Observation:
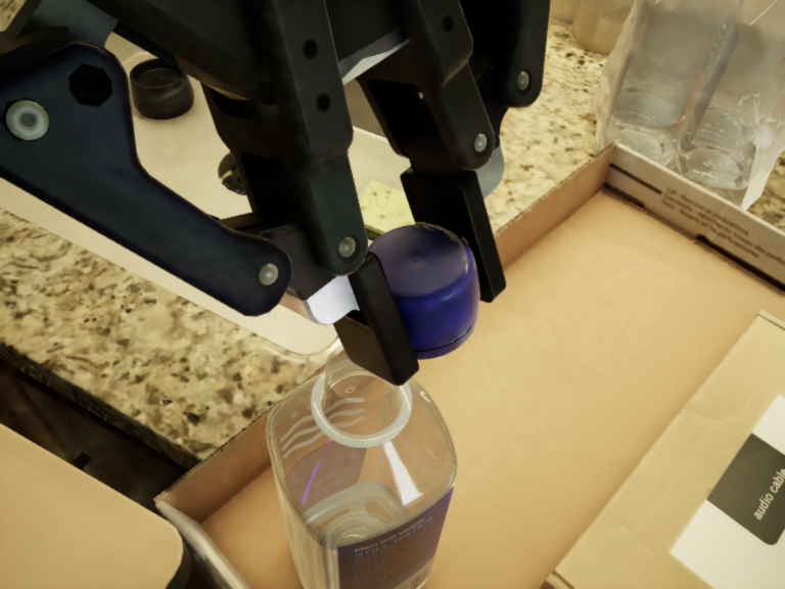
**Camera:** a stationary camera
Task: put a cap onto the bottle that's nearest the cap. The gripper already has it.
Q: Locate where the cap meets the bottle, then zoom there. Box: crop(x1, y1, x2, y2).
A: crop(280, 220, 620, 560)
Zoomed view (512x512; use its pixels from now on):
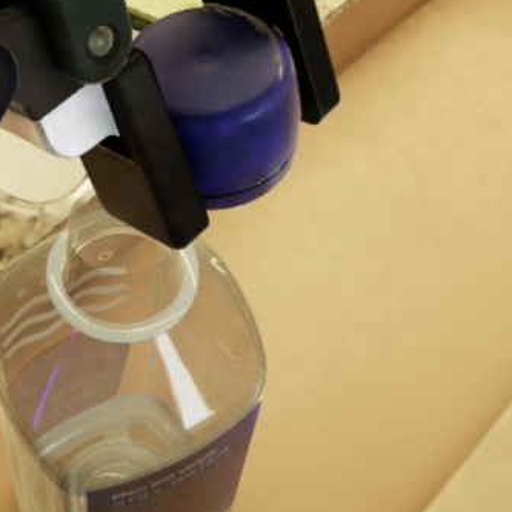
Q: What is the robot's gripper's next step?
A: Swing the cap's upper end 8.6 degrees right and 2.6 degrees to the near side, pivoting on its bottom. Move the cap 16 mm left and 3 mm to the far side. Then guide it straight on.
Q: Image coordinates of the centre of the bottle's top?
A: (123, 224)
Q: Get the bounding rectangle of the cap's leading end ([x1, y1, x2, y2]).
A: [131, 85, 297, 213]
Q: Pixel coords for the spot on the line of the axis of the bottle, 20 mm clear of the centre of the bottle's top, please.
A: (124, 166)
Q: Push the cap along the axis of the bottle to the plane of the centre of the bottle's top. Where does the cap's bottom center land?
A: (201, 241)
